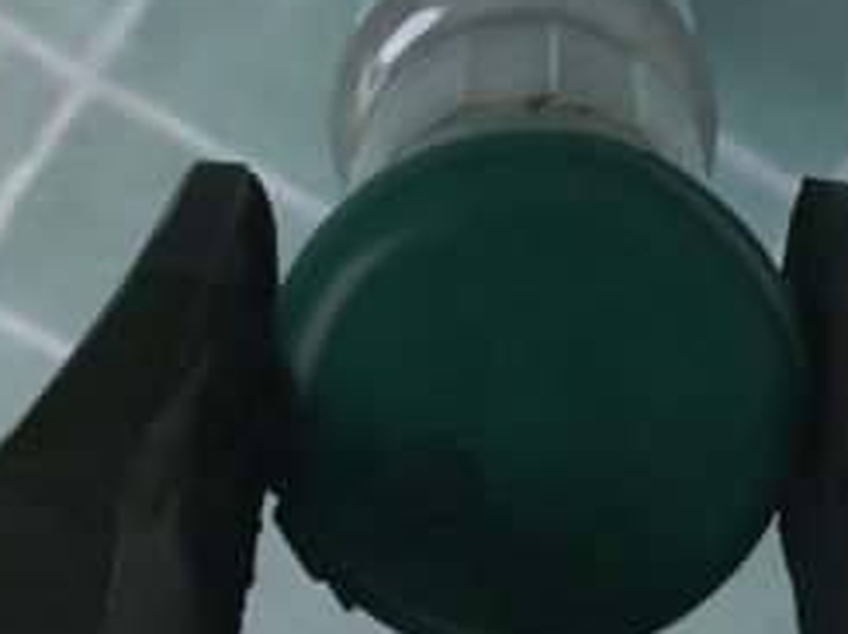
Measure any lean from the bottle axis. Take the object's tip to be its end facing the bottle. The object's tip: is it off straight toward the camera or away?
Away, by 14°.
